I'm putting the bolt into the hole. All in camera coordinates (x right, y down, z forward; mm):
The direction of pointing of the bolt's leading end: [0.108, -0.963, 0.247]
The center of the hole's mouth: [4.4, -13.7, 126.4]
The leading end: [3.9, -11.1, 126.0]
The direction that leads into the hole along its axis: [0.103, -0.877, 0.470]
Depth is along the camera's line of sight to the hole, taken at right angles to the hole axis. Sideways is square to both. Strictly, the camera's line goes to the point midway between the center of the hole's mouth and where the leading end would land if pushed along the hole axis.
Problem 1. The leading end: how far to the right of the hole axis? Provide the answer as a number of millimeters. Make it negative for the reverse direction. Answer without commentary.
-0.2
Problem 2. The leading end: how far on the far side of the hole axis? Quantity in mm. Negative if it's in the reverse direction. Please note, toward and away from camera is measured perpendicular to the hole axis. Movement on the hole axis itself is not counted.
0.8
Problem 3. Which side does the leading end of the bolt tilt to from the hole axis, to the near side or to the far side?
Near side
